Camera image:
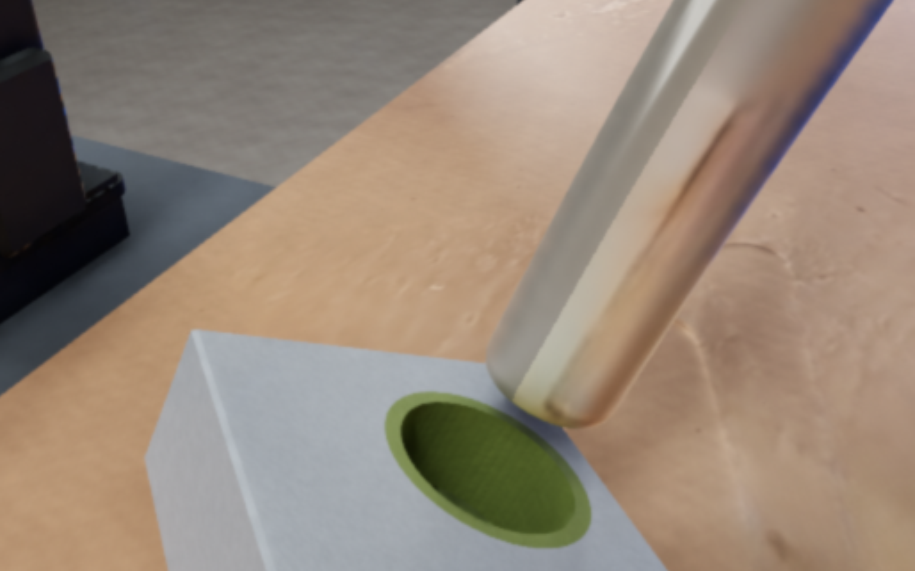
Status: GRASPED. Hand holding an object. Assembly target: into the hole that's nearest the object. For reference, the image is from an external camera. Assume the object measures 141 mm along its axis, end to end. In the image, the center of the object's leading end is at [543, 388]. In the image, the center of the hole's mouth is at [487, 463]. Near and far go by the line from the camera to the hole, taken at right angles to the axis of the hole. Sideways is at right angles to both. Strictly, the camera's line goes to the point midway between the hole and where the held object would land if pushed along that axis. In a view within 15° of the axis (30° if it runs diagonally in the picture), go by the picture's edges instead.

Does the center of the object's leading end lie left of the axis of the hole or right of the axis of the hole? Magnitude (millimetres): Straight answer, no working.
Right, 0.8 mm
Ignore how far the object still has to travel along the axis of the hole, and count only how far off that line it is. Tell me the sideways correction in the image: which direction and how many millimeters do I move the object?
Left, 0.8 mm
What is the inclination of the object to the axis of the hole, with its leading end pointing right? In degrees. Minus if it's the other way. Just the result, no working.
0
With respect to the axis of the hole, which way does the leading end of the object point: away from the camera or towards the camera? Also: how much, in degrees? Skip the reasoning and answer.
Away, 3°
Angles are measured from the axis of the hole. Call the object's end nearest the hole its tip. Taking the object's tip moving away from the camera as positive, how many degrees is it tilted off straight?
3°
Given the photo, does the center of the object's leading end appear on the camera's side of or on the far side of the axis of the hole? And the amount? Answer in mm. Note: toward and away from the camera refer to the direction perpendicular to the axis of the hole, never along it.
Far side, 13.5 mm
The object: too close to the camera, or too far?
Too far
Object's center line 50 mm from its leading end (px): [752, 48]
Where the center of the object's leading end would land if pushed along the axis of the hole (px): [520, 423]
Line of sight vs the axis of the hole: 57°
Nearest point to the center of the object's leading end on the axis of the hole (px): [511, 426]
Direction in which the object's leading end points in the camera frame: [-0.30, 0.80, 0.53]
